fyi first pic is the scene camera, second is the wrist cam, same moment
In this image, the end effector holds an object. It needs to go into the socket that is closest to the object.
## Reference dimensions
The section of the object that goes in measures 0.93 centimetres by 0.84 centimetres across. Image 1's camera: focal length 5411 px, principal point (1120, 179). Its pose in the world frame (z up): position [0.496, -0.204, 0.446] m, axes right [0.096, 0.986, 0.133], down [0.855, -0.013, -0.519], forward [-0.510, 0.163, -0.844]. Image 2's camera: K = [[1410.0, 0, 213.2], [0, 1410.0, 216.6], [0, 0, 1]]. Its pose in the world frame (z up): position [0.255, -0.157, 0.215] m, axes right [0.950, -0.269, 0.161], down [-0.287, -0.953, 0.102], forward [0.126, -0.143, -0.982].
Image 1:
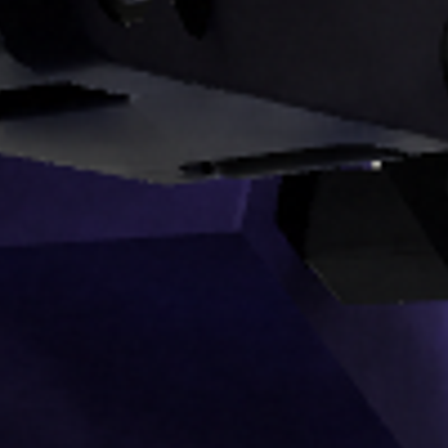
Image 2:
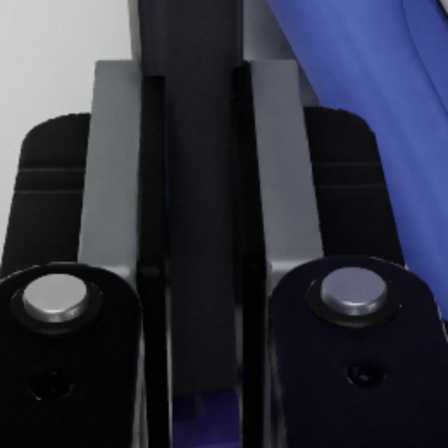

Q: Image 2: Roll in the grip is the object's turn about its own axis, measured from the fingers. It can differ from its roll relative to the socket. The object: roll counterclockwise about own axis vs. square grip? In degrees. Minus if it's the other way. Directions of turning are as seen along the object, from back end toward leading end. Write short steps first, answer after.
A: Across its leading end, its midline runs from (157, 379) to (232, 368)
Square in the fingers, that would run from (157, 374) to (233, 372)
So it's rolled about 11° counterclockwise
So: 11
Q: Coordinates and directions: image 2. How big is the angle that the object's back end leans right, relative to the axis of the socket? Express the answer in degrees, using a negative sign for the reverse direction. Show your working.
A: Leading end at (195, 373)
30 mm back along its center line: (187, 134)
If it were straight, that would be at (189, 132)
The difference has a component of 2.7 px left
At about 9.84 px/mm, that's 2.7 / 9.84 = 0.3 mm
Its back end leans asin(0.3 / 30) = 1° that way, so its leading end points right
So: -1
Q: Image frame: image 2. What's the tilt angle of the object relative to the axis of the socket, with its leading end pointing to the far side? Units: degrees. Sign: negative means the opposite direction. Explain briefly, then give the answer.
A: Leading end at (195, 373)
30 mm back along its center line: (187, 134)
If it were straight, that would be at (189, 132)
The difference has a component of 1.6 px to the near side
At about 4.31 px/mm, that's 1.6 / 4.31 = 0.4 mm
Its back end leans asin(0.4 / 30) = 1° that way, so its leading end points to the far side
So: 1
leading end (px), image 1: (327, 238)
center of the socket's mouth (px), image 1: (308, 195)
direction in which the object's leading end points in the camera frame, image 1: [-0.96, 0.08, 0.28]
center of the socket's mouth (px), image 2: (150, 396)
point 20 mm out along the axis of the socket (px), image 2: (144, 244)
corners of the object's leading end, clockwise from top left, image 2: (151, 357), (224, 347), (240, 390), (164, 401)
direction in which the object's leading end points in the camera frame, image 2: [0.02, 0.87, 0.50]
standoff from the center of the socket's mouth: 3.0 mm
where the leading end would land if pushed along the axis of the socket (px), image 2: (195, 395)
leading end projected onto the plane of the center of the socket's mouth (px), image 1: (293, 240)
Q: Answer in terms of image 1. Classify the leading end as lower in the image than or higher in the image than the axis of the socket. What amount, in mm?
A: 3.7 mm lower
